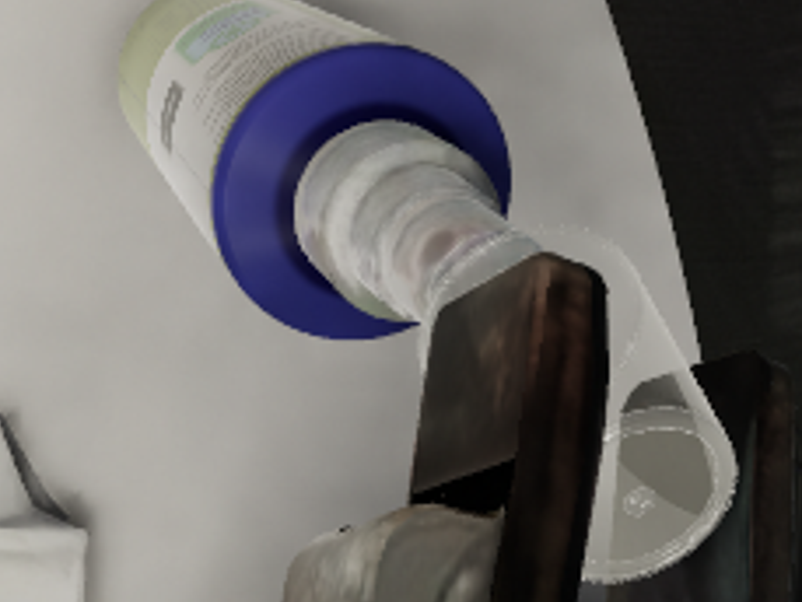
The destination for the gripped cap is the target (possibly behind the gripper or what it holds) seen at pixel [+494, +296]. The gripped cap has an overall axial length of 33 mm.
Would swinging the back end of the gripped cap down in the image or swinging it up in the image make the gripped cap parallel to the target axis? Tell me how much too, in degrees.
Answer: 10° up
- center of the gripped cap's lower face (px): (532, 328)
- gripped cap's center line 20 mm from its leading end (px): (593, 427)
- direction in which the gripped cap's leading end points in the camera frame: [-0.34, -0.47, 0.81]
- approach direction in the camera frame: [-0.45, -0.29, 0.84]
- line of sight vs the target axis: 30°
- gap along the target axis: 15.3 mm
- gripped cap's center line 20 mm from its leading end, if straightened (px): (614, 392)
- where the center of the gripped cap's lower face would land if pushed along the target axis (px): (481, 288)
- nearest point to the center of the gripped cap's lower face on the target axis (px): (546, 337)
